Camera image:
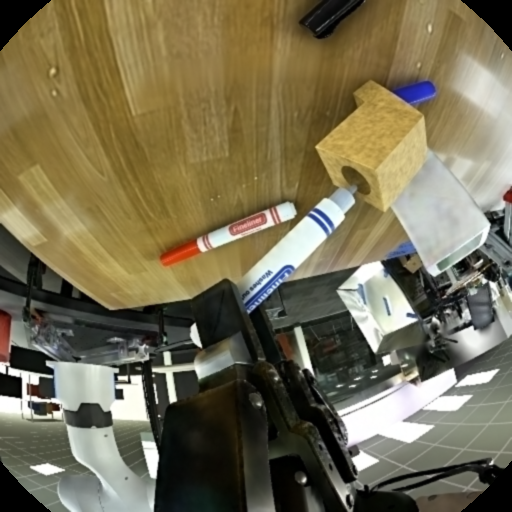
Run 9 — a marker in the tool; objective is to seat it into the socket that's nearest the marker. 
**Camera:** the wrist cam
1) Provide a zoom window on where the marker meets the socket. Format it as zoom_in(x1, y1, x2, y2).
zoom_in(290, 140, 420, 270)
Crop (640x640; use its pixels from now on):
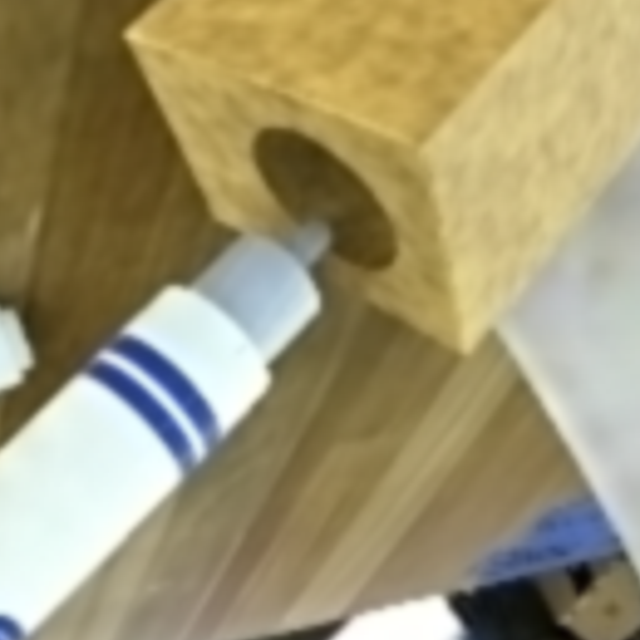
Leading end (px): (325,226)
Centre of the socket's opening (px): (323,199)
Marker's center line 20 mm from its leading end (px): (201,354)
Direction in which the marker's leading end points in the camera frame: [0.71, -0.70, -0.04]
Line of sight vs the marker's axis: 62°
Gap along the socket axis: 2.1 mm
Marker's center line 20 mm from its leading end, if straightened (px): (200,357)
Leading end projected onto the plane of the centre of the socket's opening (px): (337,213)

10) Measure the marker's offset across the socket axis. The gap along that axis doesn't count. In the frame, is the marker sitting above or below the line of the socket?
Below

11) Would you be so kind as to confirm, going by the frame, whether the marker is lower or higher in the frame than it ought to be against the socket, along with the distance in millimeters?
Lower, 2.0 mm

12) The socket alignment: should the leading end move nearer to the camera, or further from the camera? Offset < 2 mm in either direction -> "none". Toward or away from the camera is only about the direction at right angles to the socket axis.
none
